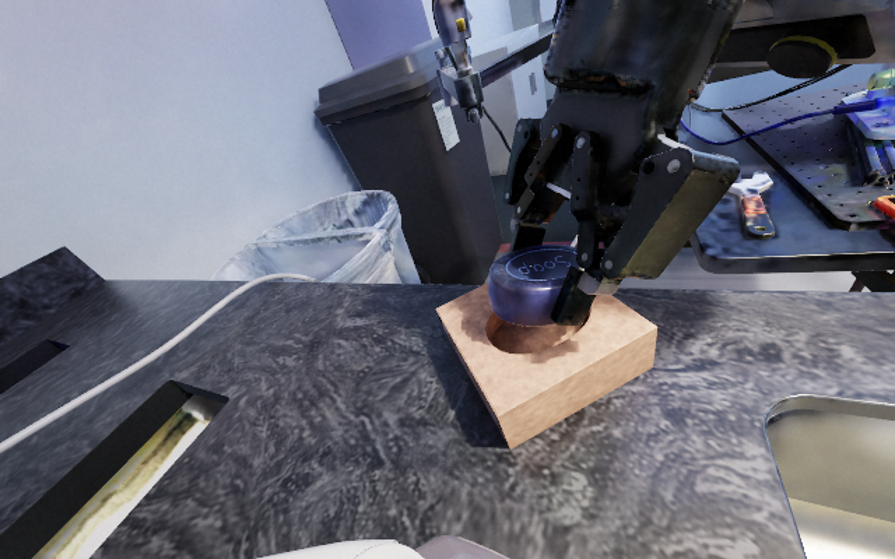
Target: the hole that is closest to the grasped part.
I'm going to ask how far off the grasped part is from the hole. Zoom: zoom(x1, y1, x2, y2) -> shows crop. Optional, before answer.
zoom(440, 220, 630, 410)
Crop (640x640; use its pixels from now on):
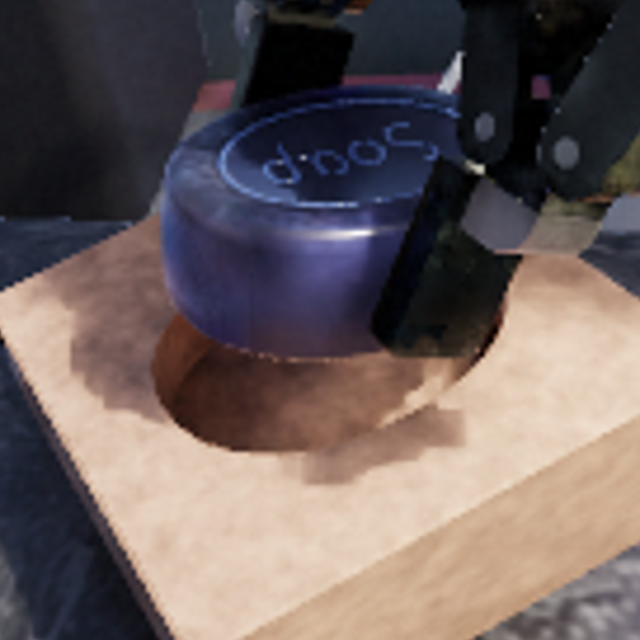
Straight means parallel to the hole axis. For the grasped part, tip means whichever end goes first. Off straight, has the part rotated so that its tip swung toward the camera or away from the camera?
Toward the camera
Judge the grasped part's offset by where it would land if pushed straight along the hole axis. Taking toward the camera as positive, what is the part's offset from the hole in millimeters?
-2.6 mm
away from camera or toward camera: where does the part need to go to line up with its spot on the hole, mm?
toward camera, 2.6 mm
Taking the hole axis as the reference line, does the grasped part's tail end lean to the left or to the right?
Right
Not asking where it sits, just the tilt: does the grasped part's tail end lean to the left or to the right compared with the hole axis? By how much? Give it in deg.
Right, 13 degrees
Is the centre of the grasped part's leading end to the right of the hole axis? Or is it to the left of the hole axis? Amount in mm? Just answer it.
Right, 4.8 mm
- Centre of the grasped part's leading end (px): (336, 270)
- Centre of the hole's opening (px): (323, 328)
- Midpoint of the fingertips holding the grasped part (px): (318, 269)
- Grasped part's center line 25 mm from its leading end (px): (348, 167)
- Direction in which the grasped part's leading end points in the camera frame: [0.06, 0.84, 0.55]
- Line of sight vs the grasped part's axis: 54 degrees
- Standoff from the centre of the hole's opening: 13.5 mm
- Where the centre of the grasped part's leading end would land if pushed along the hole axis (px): (344, 316)
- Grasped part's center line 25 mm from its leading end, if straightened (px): (319, 176)
